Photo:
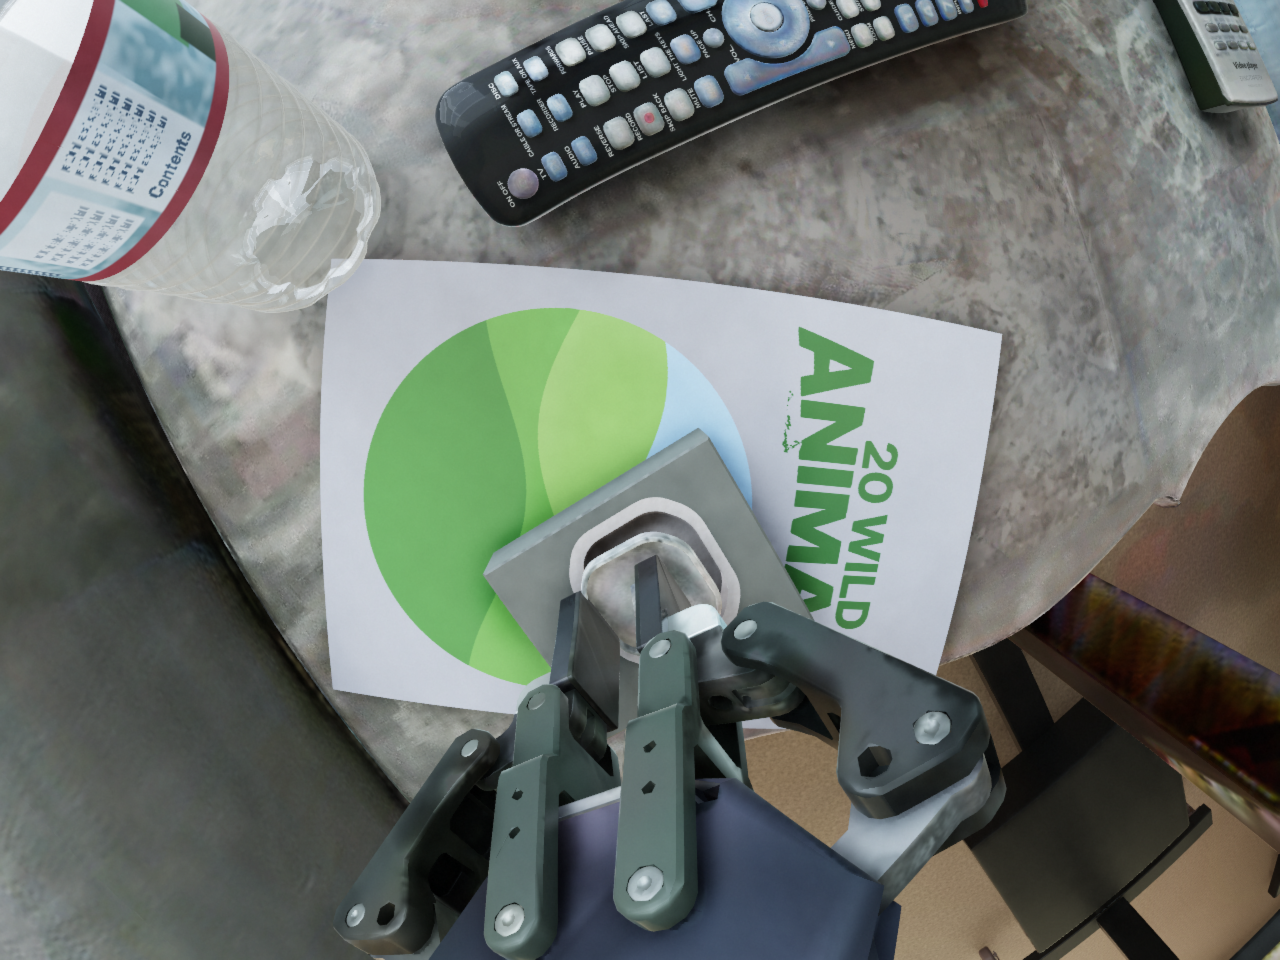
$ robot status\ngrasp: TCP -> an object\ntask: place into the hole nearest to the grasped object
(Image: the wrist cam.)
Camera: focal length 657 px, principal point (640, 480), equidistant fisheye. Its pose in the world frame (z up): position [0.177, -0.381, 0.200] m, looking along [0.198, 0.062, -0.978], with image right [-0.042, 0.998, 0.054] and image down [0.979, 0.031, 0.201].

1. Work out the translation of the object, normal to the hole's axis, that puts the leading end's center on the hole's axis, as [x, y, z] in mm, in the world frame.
[0.2, 1.8, 0.0]
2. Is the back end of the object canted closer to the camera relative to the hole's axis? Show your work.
Leading end at (651, 594)
10 mm back along its center line: (655, 616)
If it were straight, that would be at (654, 608)
The difference has a component of 8.6 px farther from the camera
At about 3.38 px/mm, that's 8.6 / 3.38 = 2.5 mm
Its back end leans asin(2.5 / 10) = 14° that way, so its leading end points closer to the camera
Final answer: no
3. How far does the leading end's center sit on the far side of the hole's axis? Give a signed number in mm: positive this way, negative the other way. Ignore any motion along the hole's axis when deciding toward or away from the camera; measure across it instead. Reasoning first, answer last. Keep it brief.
Leading end at (651, 594), hole at (656, 586)
Gap along the axis ≈ 7.3 mm
Pushed straight in, it lands at (650, 585)
Its miss has a component of 1.8 px closer to the camera
Scale that way ≈ 3.16 px/mm
Offset = 1.8 / 3.16 = 0.6 mm
Final answer: -0.6
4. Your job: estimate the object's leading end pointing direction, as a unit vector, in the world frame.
[-0.25, -0.04, -0.97]
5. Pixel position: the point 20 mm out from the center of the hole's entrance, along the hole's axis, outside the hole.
(662, 612)
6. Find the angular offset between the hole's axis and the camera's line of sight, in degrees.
21 deg
